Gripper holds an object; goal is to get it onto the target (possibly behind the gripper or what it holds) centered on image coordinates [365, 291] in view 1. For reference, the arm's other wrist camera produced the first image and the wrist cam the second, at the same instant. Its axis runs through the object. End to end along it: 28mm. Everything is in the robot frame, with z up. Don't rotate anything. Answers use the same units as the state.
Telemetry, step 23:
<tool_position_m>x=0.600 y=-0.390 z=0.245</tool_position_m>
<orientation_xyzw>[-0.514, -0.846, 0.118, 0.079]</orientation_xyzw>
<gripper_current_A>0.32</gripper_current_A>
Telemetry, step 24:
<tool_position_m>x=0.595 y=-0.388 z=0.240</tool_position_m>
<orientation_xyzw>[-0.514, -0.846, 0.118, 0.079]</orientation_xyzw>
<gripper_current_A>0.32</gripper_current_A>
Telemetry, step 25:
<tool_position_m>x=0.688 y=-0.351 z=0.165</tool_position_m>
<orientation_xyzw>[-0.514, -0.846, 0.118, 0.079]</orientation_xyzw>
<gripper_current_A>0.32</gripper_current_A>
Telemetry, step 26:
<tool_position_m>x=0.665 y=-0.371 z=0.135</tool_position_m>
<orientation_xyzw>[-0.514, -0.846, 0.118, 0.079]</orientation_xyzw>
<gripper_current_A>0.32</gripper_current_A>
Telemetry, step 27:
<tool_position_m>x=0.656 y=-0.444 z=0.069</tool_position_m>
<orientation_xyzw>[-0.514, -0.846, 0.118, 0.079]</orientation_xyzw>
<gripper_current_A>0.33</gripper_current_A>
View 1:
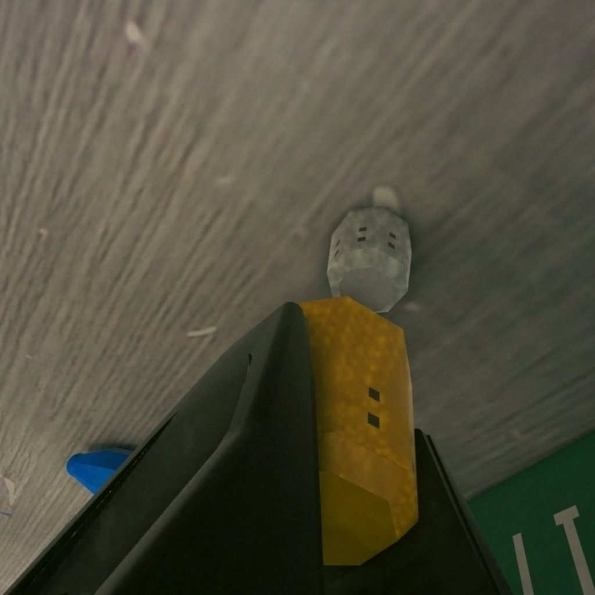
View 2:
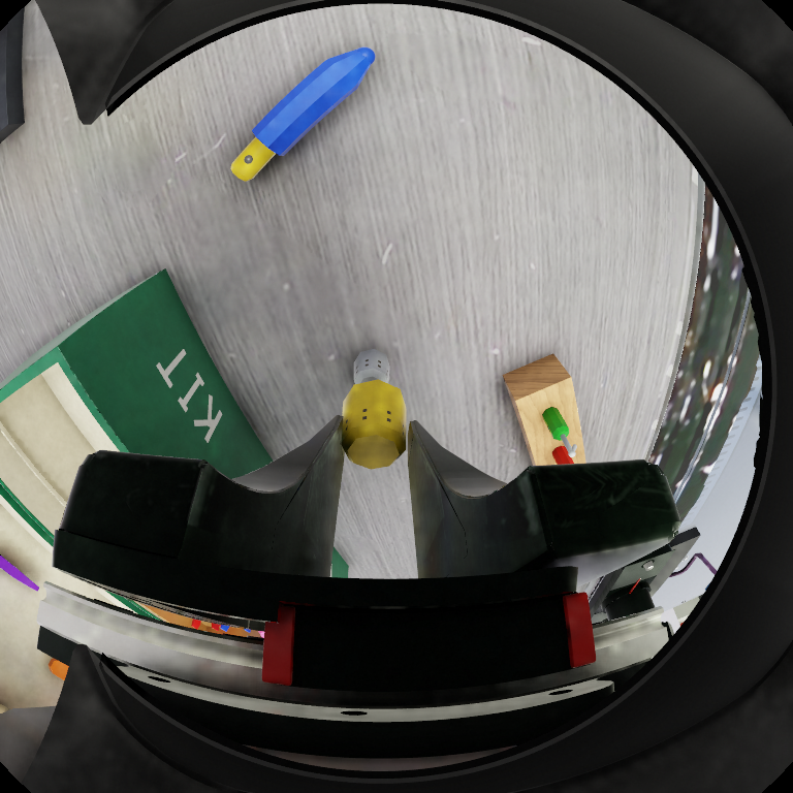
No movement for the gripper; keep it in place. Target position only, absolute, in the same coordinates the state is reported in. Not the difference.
x=0.656 y=-0.444 z=0.069
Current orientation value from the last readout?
[-0.514, -0.846, 0.118, 0.079]
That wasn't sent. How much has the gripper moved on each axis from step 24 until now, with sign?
x=0.061 y=-0.056 z=-0.171
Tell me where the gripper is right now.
x=0.656 y=-0.444 z=0.069
